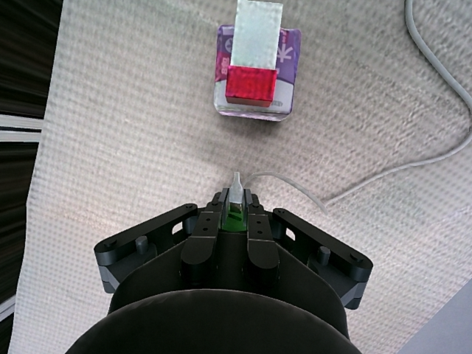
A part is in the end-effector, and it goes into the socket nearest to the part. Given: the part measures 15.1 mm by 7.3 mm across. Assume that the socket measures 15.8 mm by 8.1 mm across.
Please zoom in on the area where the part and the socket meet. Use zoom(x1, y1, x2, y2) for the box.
zoom(190, 150, 290, 250)
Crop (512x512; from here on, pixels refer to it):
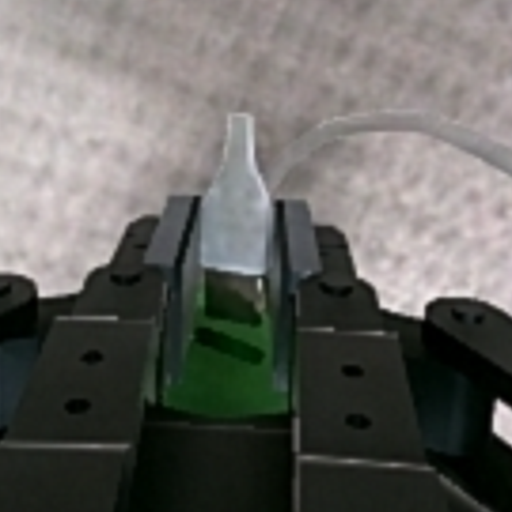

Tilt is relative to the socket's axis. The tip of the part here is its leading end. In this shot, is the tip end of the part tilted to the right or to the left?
It's tilted to the right.

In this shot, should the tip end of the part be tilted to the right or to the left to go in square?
It should be tilted to the left.

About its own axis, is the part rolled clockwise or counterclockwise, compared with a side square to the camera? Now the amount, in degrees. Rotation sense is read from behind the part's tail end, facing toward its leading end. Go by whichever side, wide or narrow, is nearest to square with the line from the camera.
clockwise, 19 degrees

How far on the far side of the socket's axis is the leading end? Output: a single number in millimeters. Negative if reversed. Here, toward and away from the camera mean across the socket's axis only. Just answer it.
1.9

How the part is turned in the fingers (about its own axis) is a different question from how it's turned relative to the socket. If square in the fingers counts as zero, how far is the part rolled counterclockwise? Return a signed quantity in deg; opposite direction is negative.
-18
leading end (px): (234, 319)
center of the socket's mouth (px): (227, 344)
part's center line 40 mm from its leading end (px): (239, 135)
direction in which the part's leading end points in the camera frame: [-0.03, 0.98, 0.20]
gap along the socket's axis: 5.0 mm
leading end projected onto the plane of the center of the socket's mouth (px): (227, 340)
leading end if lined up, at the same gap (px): (234, 323)
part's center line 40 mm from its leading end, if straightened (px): (287, 143)
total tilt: 14 degrees
